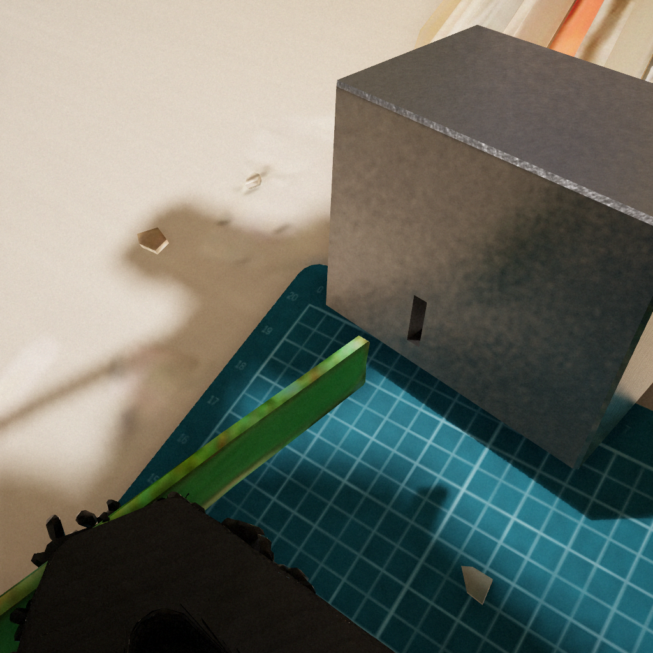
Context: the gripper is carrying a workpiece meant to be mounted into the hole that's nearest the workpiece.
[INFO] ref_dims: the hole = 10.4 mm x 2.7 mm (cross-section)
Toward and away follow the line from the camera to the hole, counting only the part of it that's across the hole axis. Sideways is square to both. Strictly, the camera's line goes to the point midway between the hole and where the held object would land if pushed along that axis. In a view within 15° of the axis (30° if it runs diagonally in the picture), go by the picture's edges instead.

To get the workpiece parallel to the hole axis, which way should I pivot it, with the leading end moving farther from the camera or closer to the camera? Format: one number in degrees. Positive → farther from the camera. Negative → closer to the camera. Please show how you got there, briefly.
If it were straight, the workpiece would be seen about 56° from end-on
It's seen about 51° from end-on
Its rear end leans 56 - 51 = 5° closer to the camera, so its leading end points farther from the camera
So: -5
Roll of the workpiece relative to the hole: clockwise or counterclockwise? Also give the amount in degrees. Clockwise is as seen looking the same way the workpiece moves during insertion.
1 degree counterclockwise
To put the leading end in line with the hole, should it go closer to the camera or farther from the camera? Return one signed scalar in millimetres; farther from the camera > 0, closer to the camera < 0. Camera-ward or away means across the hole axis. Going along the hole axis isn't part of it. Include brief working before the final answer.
Leading end at (363, 358), hole at (416, 321)
Gap along the axis ≈ 16.5 mm
Pushed straight in, it lands at (430, 310)
Its miss has a component of 17.7 px closer to the camera
Scale that way ≈ 3.83 px/mm
Offset = 17.7 / 3.83 = 4.6 mm
So: +4.6
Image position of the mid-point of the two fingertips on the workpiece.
(123, 543)
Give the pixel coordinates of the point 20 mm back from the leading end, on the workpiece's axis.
(272, 428)
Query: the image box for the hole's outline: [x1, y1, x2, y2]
[407, 294, 427, 347]
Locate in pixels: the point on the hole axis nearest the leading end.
(351, 369)
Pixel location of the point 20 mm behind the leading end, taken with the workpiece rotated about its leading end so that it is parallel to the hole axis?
(266, 430)
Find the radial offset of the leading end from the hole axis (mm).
4.6
